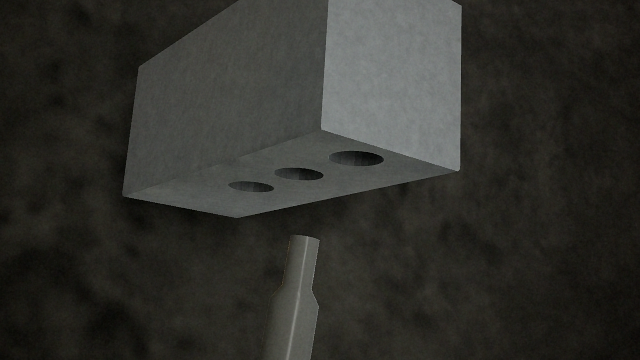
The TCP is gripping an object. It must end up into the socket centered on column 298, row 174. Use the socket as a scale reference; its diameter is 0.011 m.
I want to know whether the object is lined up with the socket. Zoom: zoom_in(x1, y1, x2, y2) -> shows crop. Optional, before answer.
zoom_in(180, 50, 490, 360)
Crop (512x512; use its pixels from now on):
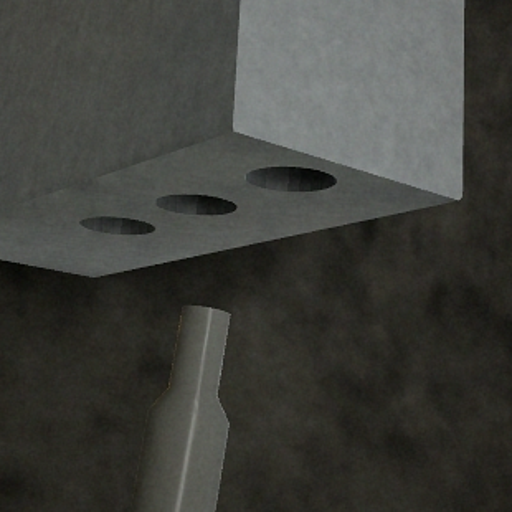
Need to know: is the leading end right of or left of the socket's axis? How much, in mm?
2 mm right
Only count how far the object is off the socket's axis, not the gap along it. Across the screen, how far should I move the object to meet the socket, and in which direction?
2 mm to the left
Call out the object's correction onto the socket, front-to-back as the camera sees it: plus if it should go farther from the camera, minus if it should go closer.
+8 mm
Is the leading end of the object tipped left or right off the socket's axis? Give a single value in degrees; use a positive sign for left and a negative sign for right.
-6
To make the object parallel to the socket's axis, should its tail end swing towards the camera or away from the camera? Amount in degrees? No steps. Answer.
2° towards
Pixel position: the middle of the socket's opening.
[195, 205]
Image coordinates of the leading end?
[206, 310]
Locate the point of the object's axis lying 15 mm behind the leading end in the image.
[185, 432]
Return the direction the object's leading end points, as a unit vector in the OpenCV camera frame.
[0.16, -0.96, 0.22]
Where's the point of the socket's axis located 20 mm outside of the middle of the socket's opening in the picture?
[185, 354]
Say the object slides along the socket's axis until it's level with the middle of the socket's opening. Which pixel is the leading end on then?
[214, 191]
